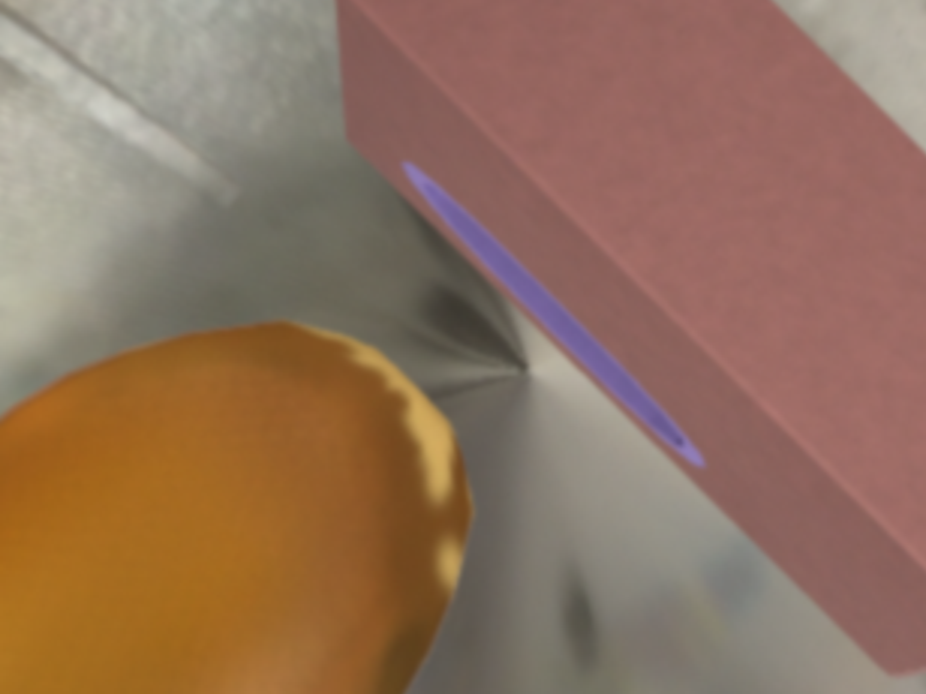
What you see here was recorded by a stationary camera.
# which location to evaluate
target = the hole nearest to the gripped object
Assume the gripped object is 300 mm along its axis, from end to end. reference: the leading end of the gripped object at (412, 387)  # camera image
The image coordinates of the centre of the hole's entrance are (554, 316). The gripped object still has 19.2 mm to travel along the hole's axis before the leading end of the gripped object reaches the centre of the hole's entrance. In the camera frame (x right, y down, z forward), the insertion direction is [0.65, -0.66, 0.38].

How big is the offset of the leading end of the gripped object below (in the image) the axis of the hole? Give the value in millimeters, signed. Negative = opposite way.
-4.3
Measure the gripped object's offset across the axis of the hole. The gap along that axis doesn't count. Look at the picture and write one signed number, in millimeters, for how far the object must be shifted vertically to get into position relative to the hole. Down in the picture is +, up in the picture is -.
+4.3 mm
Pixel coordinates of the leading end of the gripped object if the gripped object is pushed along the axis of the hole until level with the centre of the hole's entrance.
(547, 270)
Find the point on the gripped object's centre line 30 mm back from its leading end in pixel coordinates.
(168, 595)
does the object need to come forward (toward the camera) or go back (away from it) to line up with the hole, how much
back, 8.7 mm
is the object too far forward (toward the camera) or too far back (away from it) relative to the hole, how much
too far forward, 8.7 mm
